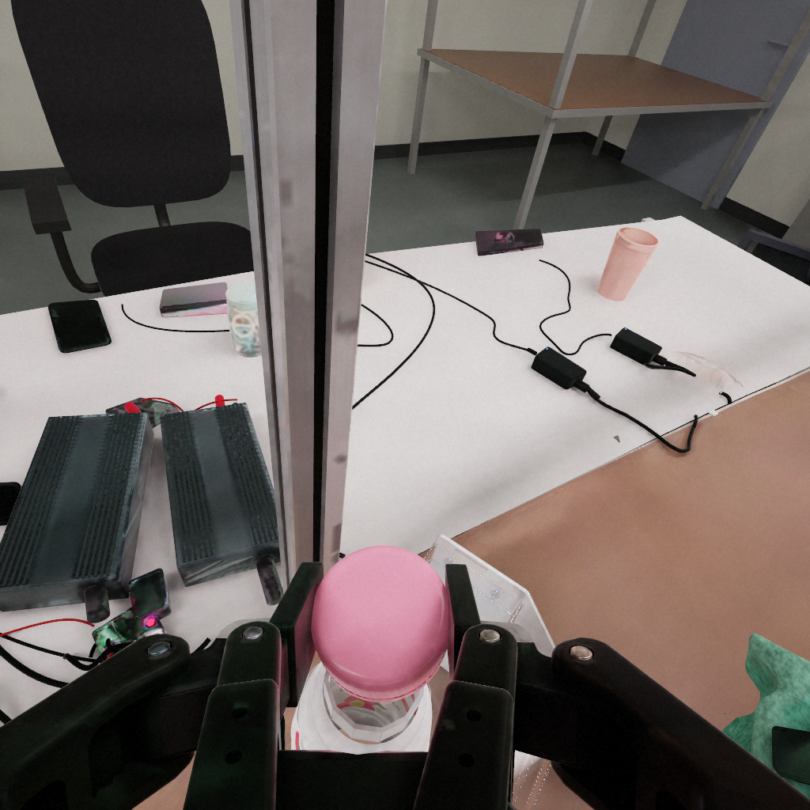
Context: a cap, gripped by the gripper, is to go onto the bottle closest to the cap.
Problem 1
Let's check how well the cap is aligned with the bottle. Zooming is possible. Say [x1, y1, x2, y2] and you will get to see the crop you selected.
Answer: [250, 520, 540, 810]
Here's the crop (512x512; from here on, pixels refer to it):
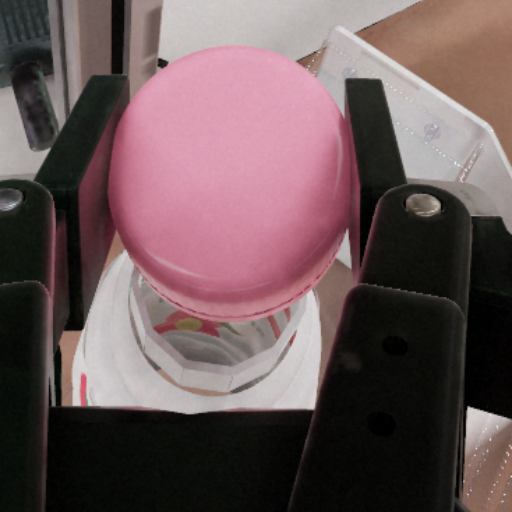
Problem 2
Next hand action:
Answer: Swing the cap's back end 7° to the right and 7° further from the camera, pivoting on its leading end. Shift the cap 4 mm nearer to the camera. Then guide it straight on.
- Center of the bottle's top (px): (221, 271)
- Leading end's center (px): (234, 188)
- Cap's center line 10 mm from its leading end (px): (232, 170)
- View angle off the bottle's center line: 17°
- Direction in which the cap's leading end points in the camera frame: [0.01, 0.64, 0.77]
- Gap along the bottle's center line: 29 mm
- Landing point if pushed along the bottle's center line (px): (220, 247)
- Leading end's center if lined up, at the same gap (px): (236, 214)
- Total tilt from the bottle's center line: 10°
